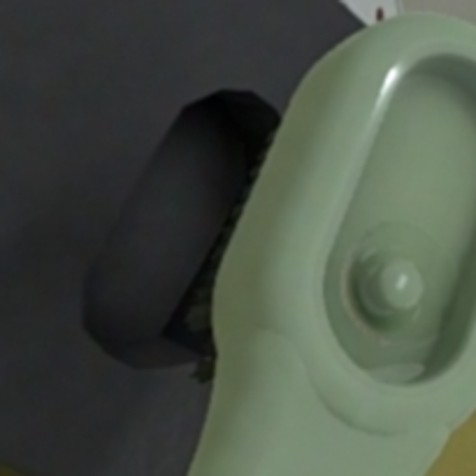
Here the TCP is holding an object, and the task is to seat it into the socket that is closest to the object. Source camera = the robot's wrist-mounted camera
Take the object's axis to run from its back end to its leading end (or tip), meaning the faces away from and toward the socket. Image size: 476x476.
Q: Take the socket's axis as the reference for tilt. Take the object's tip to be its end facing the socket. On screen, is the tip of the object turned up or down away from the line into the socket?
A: down

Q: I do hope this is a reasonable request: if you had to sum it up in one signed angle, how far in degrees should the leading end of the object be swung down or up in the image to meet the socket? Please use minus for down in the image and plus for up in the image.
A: +19°

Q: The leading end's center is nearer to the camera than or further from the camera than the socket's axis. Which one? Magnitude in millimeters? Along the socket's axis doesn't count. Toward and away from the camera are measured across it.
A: Nearer, 2.9 mm

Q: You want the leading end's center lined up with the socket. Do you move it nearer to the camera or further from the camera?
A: Further

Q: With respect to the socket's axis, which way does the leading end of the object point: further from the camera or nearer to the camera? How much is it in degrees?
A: Further, 11°

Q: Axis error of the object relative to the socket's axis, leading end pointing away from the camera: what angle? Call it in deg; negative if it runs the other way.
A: +11

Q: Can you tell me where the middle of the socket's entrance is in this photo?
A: (196, 230)

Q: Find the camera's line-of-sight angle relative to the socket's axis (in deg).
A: 30°

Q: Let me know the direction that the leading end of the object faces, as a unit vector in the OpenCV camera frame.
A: [-0.53, 0.19, 0.83]

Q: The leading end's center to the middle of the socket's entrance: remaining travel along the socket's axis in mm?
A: 39.7 mm

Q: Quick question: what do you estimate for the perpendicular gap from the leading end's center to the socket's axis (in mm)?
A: 3.0 mm
